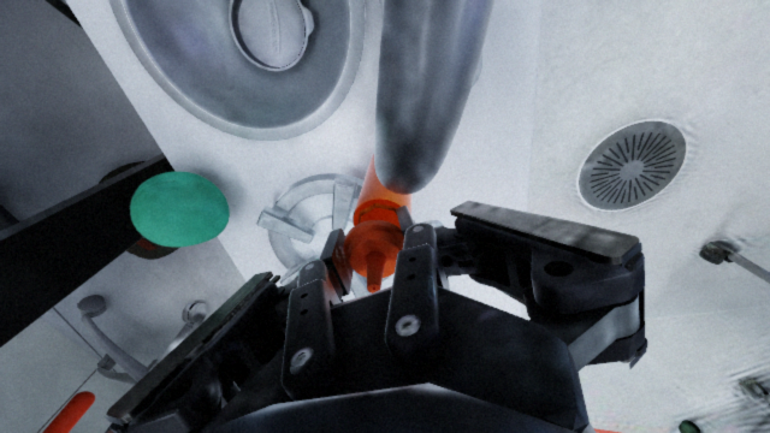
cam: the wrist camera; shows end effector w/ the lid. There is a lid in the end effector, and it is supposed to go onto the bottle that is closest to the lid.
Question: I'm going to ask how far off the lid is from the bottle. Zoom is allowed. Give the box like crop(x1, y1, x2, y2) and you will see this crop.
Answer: crop(320, 190, 450, 320)
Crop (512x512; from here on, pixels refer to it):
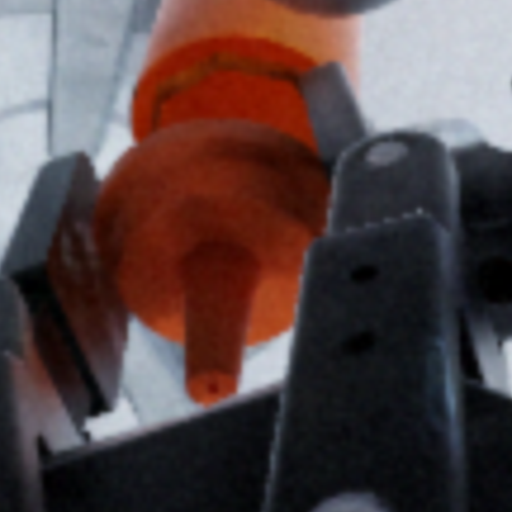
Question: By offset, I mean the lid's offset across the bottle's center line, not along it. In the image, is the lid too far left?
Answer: Yes
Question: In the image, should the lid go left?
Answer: No
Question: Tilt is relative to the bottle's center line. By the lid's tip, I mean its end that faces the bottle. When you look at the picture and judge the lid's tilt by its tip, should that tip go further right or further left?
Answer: The tip should go further right.
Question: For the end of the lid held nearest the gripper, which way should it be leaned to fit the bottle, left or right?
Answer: left
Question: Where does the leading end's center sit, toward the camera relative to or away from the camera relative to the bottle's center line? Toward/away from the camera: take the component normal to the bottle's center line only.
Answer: Away
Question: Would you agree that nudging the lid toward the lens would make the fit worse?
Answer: No
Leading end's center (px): (220, 218)
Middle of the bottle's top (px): (239, 146)
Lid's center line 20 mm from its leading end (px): (222, 318)
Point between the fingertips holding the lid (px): (209, 168)
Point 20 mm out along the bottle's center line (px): (231, 230)
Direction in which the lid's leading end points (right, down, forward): [-0.04, -0.53, 0.85]
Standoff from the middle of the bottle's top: 14 mm
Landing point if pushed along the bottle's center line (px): (227, 162)
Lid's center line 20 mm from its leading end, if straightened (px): (208, 318)
